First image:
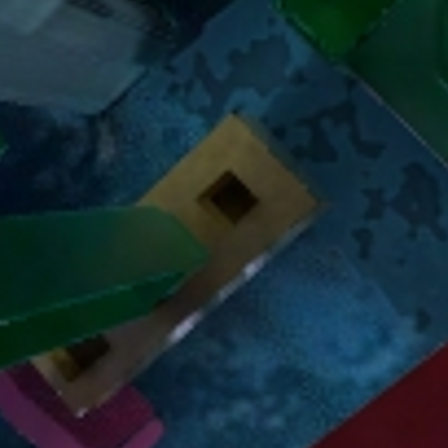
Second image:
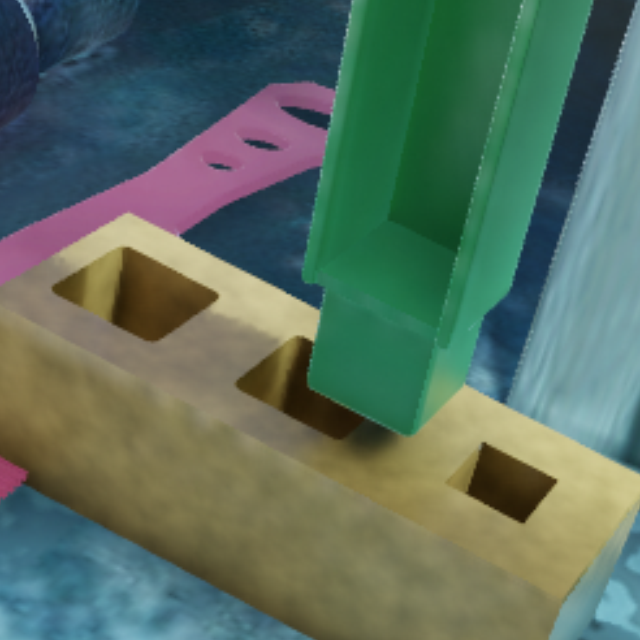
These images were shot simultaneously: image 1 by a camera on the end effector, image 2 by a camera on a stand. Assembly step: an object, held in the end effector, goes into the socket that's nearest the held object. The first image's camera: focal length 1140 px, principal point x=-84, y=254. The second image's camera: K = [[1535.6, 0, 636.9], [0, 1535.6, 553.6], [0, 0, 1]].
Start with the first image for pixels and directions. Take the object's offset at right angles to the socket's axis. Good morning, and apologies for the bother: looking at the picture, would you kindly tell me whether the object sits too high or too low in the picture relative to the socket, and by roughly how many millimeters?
Too high, by 4.3 mm
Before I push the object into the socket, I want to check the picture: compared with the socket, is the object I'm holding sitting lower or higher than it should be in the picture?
higher
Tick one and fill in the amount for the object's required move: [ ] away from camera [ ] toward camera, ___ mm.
Away from camera, 9.3 mm
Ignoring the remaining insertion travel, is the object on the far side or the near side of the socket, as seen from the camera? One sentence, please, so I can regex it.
It is on the near side.
